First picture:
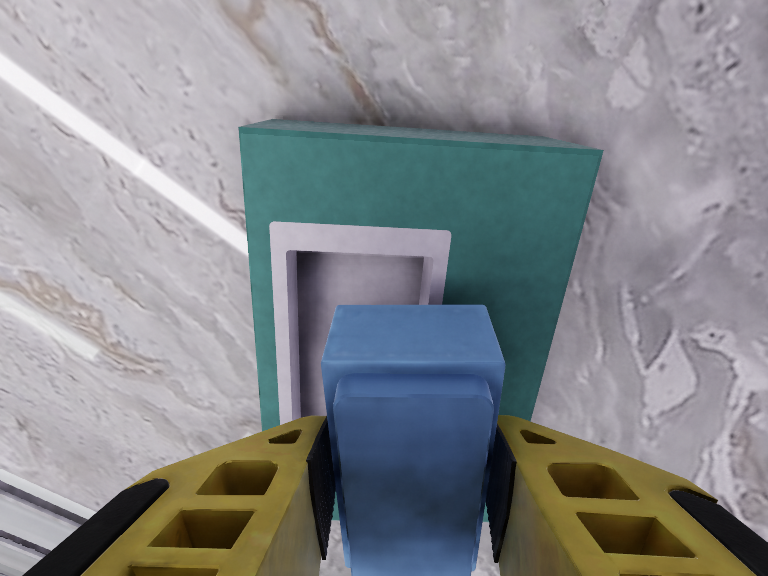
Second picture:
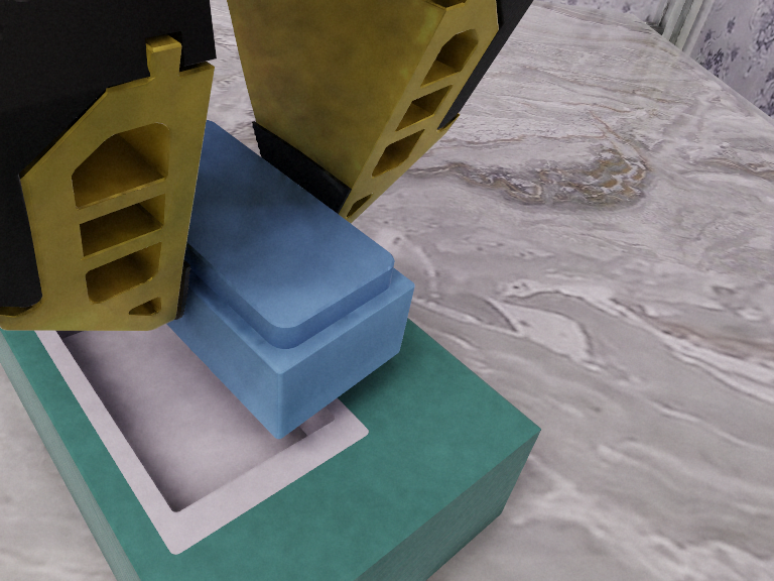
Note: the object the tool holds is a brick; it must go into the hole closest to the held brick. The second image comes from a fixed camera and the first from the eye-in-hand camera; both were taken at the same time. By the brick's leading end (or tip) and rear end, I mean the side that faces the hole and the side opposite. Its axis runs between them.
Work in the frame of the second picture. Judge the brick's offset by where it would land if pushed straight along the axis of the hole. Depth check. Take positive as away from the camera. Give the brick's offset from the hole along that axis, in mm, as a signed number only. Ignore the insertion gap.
+3
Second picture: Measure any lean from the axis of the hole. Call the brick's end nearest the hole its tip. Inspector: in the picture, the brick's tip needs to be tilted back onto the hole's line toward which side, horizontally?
Left
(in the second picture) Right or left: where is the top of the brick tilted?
left
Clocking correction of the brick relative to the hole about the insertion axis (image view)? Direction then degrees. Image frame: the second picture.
CW 4.9 deg
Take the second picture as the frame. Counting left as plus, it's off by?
-14 mm
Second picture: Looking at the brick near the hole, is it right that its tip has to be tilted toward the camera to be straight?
Yes
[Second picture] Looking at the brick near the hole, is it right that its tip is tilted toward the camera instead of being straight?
No
